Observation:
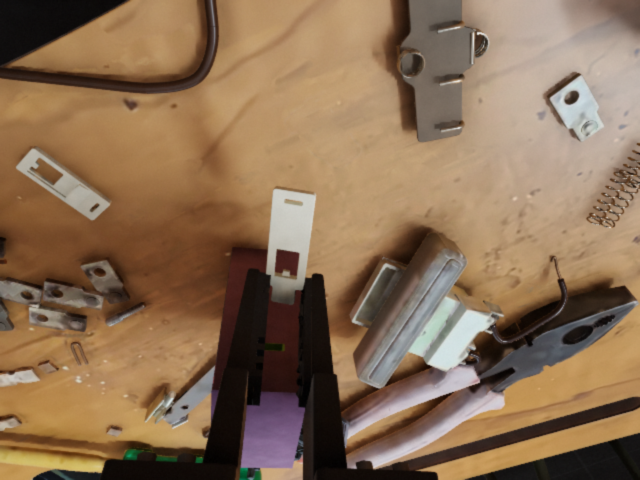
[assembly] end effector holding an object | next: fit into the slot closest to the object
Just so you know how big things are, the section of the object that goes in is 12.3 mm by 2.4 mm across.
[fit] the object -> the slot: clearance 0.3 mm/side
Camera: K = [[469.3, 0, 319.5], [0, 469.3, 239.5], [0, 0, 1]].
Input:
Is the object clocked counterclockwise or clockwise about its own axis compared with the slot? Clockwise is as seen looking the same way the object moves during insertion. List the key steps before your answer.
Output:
Across its leading end, its midline runs from (271, 299) to (294, 303)
Matched to the slot, that would run from (270, 300) to (294, 301)
So it's rolled about 11° clockwise
So: clockwise

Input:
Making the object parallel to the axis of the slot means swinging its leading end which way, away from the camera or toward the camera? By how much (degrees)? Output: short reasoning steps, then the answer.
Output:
Leading end at (282, 301)
30 mm back along its center line: (291, 218)
If it were straight, that would be at (293, 226)
The difference has a component of 8.2 px away from the camera
At about 1.95 px/mm, that's 8.2 / 1.95 = 4.2 mm
Its tail end leans asin(4.2 / 30) = 8° that way, so its leading end points toward the camera
So: away, 8°

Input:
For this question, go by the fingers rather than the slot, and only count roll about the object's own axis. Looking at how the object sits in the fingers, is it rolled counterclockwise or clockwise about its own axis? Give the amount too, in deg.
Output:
clockwise, 9°

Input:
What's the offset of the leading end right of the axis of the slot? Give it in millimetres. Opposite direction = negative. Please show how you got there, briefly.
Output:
Leading end at (282, 301), slot at (264, 346)
Gap along the axis ≈ 22.6 mm
Pushed straight in, it lands at (276, 347)
Its miss has a component of 12.0 px right
Scale that way ≈ 2.84 px/mm
Offset = 12.0 / 2.84 = 4.2 mm
So: 4.2

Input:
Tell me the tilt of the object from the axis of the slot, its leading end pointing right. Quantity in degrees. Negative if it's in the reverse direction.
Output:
1
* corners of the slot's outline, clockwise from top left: (246, 342), (282, 344), (282, 350), (245, 349)
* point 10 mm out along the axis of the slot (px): (266, 327)
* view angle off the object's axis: 54°
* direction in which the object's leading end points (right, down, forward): [-0.13, 0.87, 0.47]
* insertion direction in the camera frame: [-0.15, 0.79, 0.59]
